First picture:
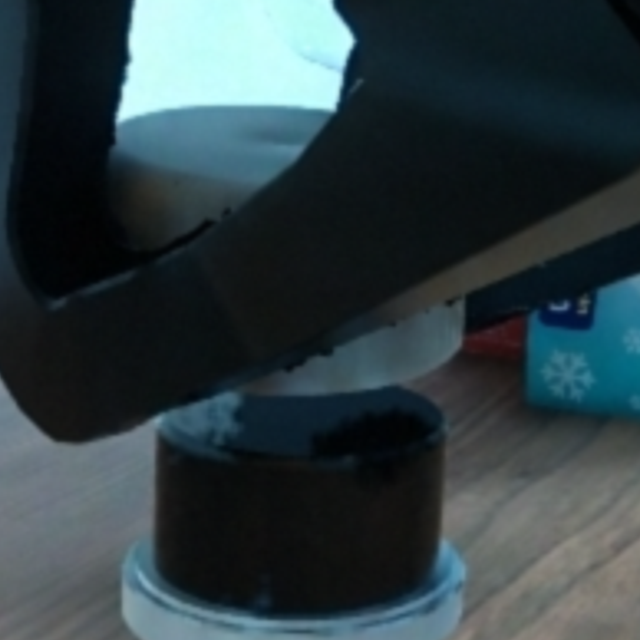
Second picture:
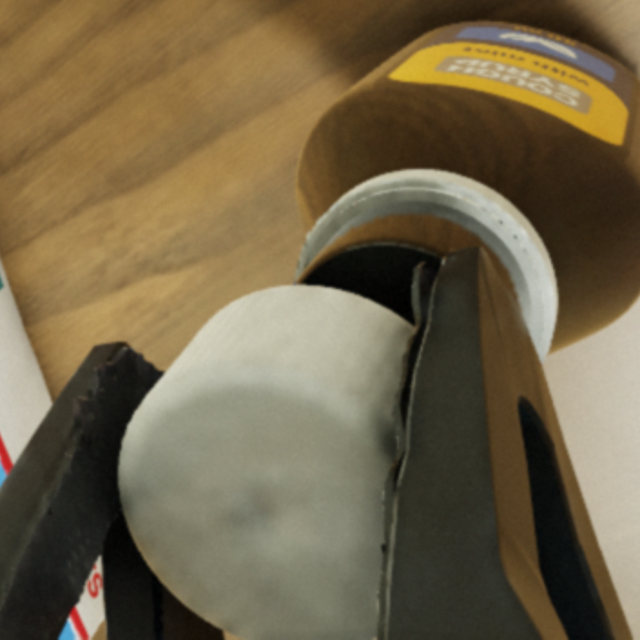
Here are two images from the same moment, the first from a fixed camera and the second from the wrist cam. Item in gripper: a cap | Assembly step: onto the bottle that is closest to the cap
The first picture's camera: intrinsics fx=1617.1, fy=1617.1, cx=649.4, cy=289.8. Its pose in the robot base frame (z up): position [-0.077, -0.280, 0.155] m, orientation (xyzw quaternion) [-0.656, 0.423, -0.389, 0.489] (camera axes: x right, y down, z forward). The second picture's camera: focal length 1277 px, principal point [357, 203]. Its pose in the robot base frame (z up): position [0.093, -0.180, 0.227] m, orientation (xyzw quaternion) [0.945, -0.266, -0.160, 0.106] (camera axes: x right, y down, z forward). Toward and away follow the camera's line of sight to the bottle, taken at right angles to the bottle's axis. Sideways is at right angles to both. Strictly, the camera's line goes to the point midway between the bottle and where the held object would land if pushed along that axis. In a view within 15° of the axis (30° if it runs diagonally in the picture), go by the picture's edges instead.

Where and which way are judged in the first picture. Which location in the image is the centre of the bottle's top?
[305, 410]
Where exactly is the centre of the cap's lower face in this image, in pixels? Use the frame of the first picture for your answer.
[278, 325]
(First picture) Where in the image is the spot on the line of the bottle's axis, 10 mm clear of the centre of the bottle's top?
[311, 300]
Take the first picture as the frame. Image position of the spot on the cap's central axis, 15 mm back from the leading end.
[286, 149]
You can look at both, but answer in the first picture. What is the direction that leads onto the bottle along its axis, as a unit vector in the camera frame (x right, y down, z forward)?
[-0.10, 0.97, 0.22]
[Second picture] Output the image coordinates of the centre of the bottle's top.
[392, 356]
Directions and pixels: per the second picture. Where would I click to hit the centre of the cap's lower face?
[323, 426]
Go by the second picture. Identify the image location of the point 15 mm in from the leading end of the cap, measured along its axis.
[270, 516]
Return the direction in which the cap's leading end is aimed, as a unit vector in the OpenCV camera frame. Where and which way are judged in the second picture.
[0.28, -0.36, 0.89]
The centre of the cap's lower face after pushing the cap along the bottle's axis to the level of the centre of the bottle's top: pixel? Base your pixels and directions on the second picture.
[347, 387]
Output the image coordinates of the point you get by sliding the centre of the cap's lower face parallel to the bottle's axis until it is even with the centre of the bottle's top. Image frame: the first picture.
[273, 430]
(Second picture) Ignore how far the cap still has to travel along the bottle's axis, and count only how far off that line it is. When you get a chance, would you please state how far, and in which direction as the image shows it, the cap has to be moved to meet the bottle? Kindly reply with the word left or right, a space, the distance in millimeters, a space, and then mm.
right 2.4 mm
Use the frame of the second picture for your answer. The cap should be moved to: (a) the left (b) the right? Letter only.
b
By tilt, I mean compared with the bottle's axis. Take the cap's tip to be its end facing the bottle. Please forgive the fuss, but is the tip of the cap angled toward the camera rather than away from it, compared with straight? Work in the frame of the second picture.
Yes
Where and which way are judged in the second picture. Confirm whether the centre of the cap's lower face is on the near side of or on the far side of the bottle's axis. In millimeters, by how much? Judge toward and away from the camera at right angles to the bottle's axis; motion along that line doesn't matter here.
Far side, 5.7 mm
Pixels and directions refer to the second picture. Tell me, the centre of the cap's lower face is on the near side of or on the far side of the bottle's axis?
Far side
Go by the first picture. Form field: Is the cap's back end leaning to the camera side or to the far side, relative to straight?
The back end leans 5° to the camera side.
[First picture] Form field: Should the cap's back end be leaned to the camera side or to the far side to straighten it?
The back end should be leaned 5° to the far side.
